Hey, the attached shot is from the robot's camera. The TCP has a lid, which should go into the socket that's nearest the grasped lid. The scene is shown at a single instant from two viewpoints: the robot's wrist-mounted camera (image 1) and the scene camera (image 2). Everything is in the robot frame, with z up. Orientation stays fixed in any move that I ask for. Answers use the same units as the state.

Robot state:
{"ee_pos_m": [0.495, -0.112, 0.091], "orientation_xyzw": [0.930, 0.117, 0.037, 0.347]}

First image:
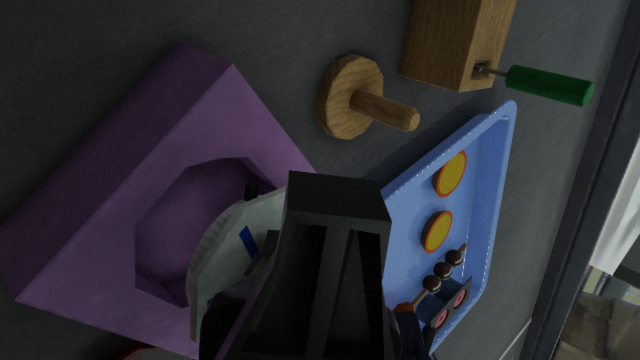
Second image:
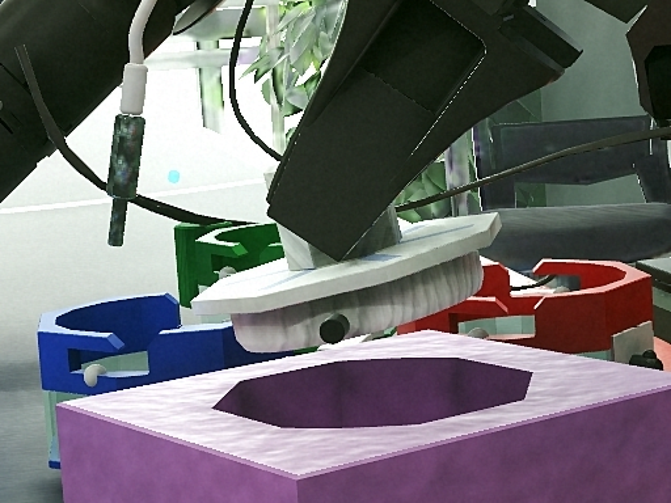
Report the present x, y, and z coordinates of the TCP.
[0.495, -0.112, 0.091]
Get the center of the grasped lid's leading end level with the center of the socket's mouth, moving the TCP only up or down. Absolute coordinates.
[0.495, -0.112, 0.073]
